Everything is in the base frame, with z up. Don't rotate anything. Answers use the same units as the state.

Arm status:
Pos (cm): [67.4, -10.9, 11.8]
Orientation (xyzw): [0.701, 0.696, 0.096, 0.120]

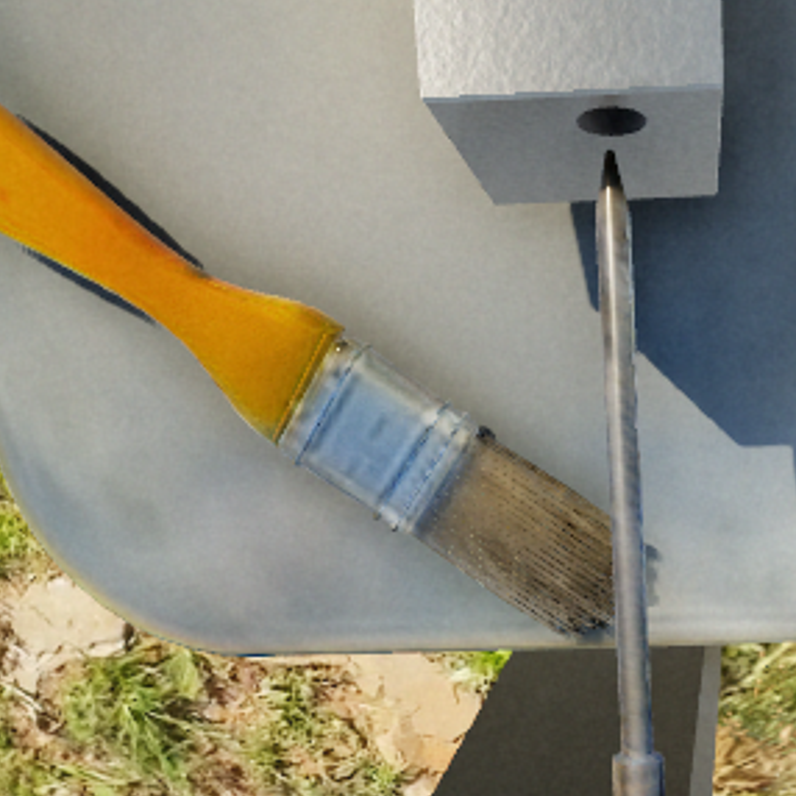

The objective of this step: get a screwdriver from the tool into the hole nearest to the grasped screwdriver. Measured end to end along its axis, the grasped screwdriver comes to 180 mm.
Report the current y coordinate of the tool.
-10.9

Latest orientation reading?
[0.701, 0.696, 0.096, 0.120]
